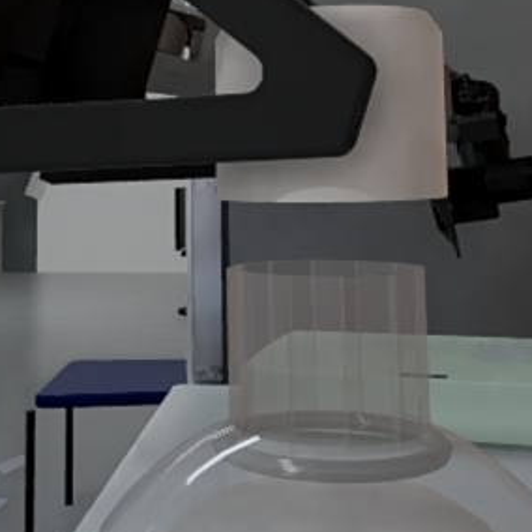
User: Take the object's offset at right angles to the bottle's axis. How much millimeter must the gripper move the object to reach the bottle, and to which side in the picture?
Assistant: 1.0 mm to the left

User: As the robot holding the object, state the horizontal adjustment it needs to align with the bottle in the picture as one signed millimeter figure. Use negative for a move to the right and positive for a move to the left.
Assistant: +1.0 mm
